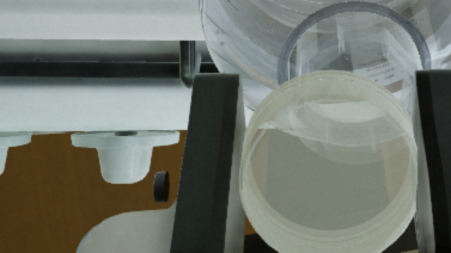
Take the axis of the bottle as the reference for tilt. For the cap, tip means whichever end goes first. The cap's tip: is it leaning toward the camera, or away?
away

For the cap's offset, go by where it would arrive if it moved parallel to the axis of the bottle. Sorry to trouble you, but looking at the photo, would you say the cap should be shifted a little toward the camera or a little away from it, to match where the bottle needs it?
away

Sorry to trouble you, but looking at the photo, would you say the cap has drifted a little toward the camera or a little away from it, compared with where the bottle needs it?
toward

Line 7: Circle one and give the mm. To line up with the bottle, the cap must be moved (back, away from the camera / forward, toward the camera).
Back, away from the camera, 2.5 mm

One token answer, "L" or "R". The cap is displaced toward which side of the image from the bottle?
L
